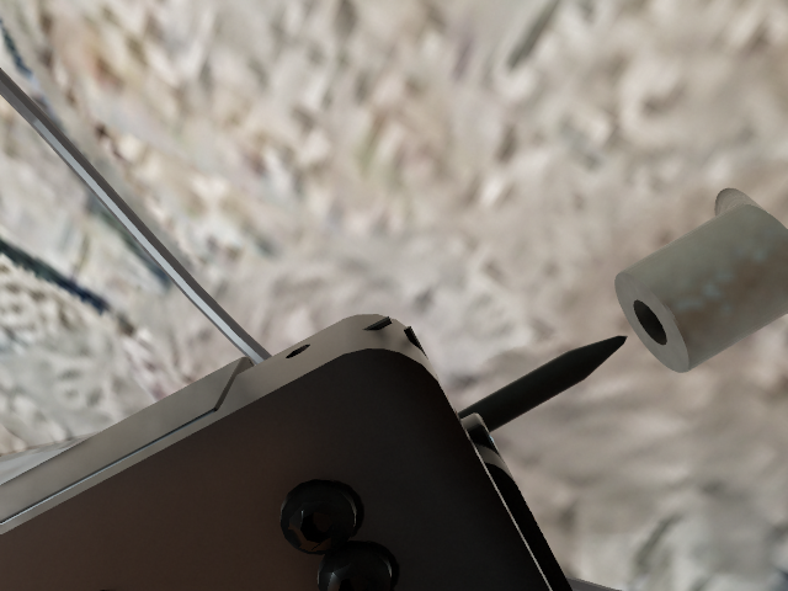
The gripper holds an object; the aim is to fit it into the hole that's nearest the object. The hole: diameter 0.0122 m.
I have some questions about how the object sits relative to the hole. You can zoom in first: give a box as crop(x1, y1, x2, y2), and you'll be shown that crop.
crop(530, 240, 760, 470)
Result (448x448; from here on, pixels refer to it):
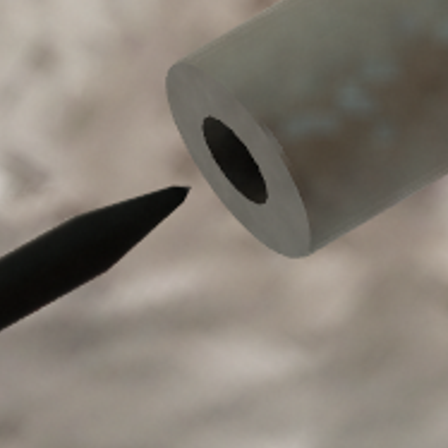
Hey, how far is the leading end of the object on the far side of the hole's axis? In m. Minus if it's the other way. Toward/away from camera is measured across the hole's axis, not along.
-0.0030
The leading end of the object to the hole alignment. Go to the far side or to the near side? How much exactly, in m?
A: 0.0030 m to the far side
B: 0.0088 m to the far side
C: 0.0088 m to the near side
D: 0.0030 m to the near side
A
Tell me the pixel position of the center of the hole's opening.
(234, 160)
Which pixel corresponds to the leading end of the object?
(192, 186)
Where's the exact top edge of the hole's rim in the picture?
(204, 117)
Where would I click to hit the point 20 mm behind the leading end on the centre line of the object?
(45, 268)
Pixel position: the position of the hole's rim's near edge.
(249, 151)
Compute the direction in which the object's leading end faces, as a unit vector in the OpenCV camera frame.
[0.87, -0.48, 0.03]
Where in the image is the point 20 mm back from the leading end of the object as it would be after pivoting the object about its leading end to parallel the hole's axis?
(46, 270)
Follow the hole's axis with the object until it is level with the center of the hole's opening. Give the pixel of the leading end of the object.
(241, 157)
